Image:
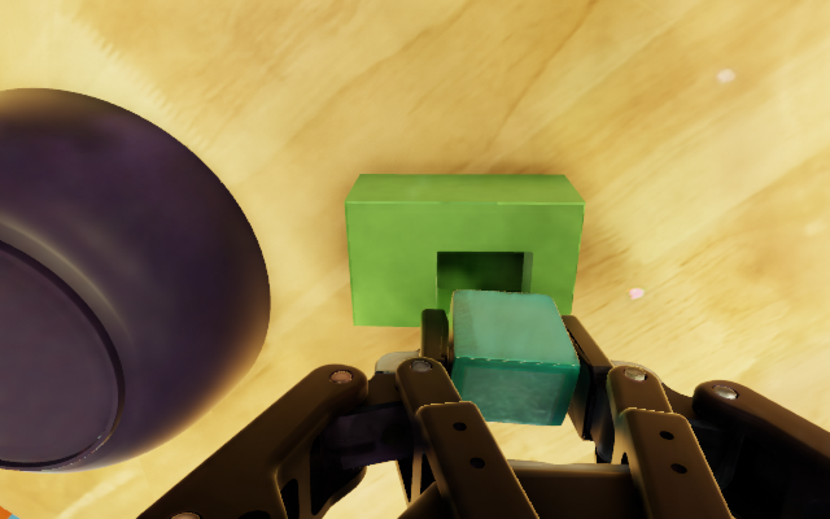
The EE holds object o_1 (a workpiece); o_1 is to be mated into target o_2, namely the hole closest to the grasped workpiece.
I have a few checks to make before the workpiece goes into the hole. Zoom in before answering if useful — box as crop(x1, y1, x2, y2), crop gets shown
crop(390, 210, 610, 430)
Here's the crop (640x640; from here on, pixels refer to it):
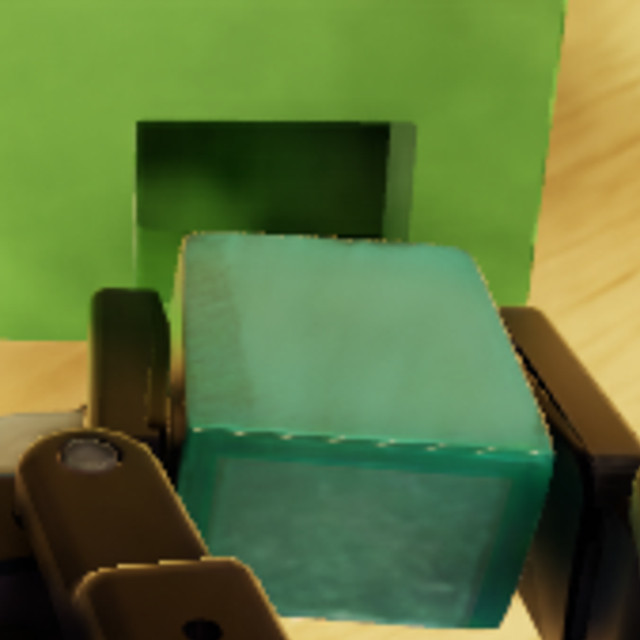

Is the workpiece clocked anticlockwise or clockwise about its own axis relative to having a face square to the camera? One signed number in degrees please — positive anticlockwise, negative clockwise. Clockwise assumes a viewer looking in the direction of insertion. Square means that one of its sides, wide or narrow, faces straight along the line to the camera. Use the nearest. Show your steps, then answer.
Across its leading end, its midline runs from [167, 315] to [456, 335]
Square to the camera, that would run from [169, 347] to [458, 302]
So it's rolled about 16° clockwise
Final answer: -16

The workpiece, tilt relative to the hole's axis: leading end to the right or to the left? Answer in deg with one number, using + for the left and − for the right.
0

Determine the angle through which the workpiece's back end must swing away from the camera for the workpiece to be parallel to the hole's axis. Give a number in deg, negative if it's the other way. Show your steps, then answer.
If it were straight, the workpiece would be seen about 32° from end-on
It's seen about 37° from end-on
Its back end leans 37 - 32 = 5° further from the camera, so its leading end points nearer to the camera
Final answer: -5

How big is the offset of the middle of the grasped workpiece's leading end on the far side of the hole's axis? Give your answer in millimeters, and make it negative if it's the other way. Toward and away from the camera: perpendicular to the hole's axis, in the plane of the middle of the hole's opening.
2.1

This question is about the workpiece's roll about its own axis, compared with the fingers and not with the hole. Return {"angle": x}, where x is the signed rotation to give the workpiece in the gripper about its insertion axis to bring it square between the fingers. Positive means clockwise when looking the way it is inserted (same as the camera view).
{"angle": -2}

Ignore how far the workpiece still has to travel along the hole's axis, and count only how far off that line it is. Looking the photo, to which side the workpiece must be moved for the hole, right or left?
Left

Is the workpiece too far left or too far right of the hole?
right

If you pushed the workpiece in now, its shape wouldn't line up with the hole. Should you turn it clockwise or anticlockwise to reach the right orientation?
Turn it anticlockwise.

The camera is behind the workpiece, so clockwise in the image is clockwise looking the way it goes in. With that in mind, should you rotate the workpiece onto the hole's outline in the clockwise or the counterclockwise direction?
Rotate it in the counterclockwise direction.
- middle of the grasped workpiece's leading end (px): [312, 325]
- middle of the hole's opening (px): [271, 216]
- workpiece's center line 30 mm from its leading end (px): [345, 514]
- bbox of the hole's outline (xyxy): [133, 119, 419, 309]
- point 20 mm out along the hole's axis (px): [282, 297]
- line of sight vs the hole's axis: 28°
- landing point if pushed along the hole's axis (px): [295, 227]
